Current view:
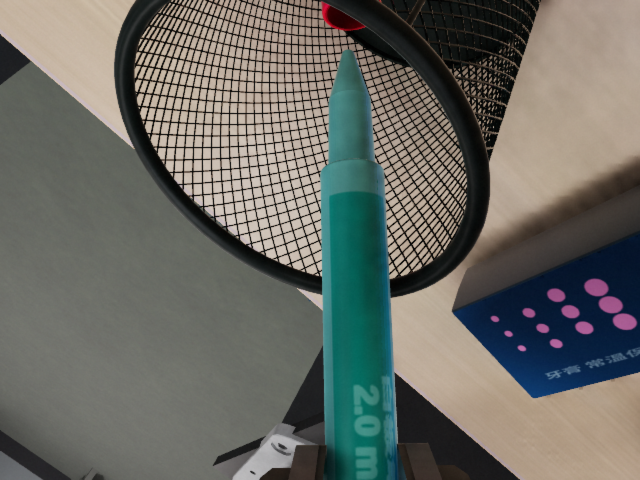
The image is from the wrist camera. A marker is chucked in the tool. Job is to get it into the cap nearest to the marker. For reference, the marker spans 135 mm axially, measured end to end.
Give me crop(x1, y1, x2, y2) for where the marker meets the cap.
crop(210, 0, 430, 220)
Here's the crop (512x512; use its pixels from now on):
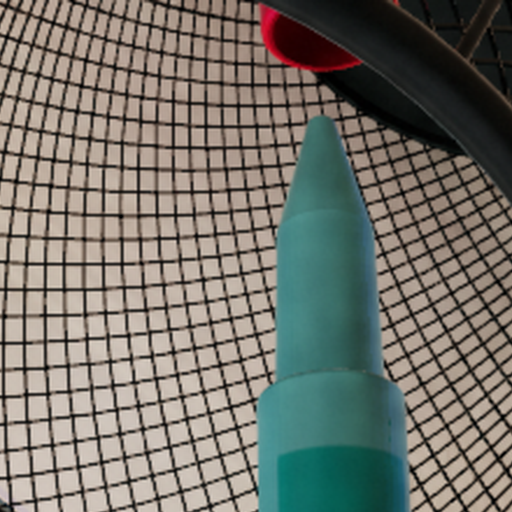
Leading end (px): [321, 120]
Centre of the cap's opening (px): [330, 29]
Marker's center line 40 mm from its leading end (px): [332, 440]
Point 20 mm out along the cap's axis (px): [348, 175]
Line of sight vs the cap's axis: 52.5°
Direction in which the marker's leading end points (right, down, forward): [-0.02, -0.95, 0.32]
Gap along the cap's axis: 12.4 mm
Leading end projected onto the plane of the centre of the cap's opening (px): [310, 31]
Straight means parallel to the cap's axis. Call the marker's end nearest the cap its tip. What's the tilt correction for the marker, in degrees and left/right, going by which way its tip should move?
4.0° left
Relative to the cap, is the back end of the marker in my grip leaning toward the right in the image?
No
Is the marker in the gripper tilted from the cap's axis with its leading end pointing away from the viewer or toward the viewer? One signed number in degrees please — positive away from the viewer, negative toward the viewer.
-0.5
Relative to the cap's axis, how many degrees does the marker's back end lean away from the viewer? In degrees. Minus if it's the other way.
+0.5
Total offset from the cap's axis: 2.4 mm
